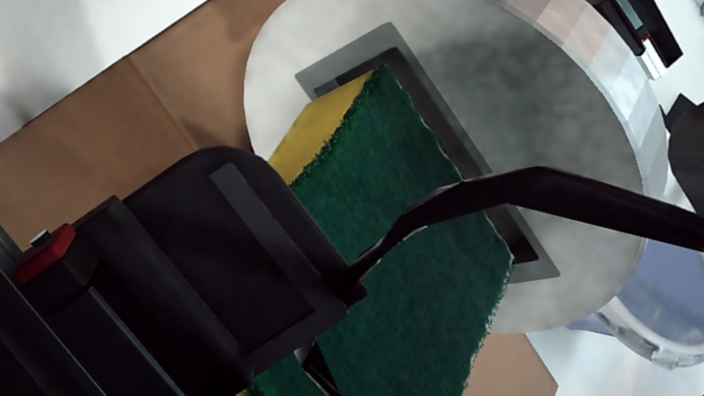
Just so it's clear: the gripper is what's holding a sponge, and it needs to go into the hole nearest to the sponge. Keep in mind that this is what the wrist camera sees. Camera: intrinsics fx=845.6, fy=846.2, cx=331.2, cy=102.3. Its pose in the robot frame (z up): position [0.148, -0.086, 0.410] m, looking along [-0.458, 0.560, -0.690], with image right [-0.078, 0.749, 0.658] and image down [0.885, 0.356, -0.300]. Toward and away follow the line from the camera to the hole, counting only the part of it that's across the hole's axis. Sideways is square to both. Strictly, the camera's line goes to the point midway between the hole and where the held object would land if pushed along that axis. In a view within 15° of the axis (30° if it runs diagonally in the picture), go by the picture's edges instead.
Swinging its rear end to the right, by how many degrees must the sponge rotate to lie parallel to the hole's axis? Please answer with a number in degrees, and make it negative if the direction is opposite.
-4
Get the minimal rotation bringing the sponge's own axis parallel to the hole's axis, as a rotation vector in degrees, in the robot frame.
[5, 8, 1]
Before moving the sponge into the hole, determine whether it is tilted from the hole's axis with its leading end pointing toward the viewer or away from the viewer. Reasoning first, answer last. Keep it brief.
If it were straight, the sponge would be seen about 46° from end-on
It's seen about 37° from end-on
Its rear end leans 46 - 37 = 9° toward the viewer, so its leading end points away from the viewer
Final answer: Away
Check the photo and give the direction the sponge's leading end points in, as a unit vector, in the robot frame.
[-0.80, 0.58, -0.17]
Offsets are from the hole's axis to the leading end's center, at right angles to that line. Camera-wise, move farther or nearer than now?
Farther
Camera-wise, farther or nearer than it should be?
Nearer
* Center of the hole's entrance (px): (423, 171)
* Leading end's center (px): (412, 176)
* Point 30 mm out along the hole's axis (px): (376, 236)
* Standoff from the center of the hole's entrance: 4.9 mm
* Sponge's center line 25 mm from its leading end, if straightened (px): (372, 231)
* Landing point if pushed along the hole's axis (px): (419, 166)
